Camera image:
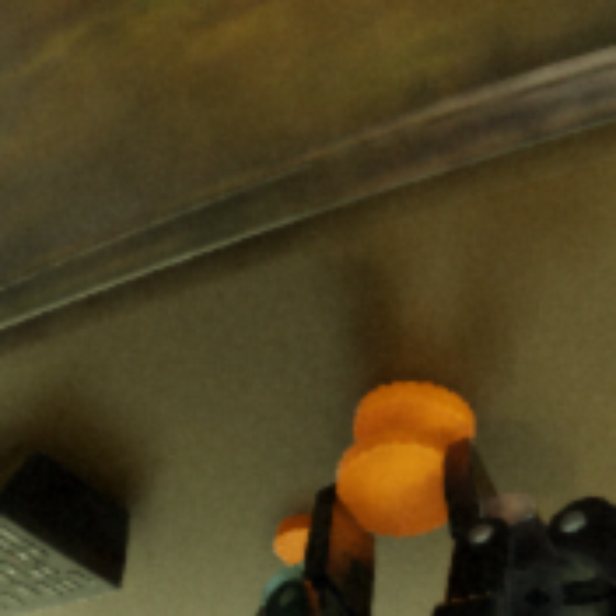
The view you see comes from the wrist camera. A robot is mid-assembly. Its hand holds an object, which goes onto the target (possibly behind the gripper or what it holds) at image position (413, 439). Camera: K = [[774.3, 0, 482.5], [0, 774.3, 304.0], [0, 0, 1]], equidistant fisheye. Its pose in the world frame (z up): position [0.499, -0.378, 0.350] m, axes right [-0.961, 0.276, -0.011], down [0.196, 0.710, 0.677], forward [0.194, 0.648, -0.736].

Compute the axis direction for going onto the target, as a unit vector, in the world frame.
[0.00, 0.00, -1.00]
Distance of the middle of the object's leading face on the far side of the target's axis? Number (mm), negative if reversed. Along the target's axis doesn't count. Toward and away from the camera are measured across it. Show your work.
Leading end at [400, 475], target at [413, 439]
Gap along the axis ≈ 12.3 mm
Pushed straight on, it lands at [403, 437]
Its miss has a component of 0.9 px toward the camera
Scale that way ≈ 2.28 px/mm
Offset = 0.9 / 2.28 = 0.4 mm
=> -0.4
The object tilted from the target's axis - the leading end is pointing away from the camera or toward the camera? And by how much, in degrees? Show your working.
Leading end at [400, 475]
10 mm back along its center line: [401, 503]
If it were straight, that would be at [397, 509]
The difference has a component of 5.1 px toward the camera
At about 2.15 px/mm, that's 5.1 / 2.15 = 2.4 mm
Its rear end leans asin(2.4 / 10) = 14° that way, so its leading end points away from the camera
=> 14° away
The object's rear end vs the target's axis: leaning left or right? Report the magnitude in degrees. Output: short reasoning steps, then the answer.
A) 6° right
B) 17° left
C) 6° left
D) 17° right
Leading end at [400, 475]
10 mm back along its center line: [401, 503]
If it were straight, that would be at [397, 509]
The difference has a component of 4.1 px right
At about 4.09 px/mm, that's 4.1 / 4.09 = 1.0 mm
Its rear end leans asin(1.0 / 10) = 6° that way, so its leading end points left
=> A
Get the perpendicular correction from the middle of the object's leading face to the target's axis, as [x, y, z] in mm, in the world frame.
[-2.1, 1.3, 0.0]
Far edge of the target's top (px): [409, 473]
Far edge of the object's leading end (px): [397, 520]
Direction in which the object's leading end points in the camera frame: [-0.12, -0.49, 0.86]
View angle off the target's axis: 53°
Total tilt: 15°
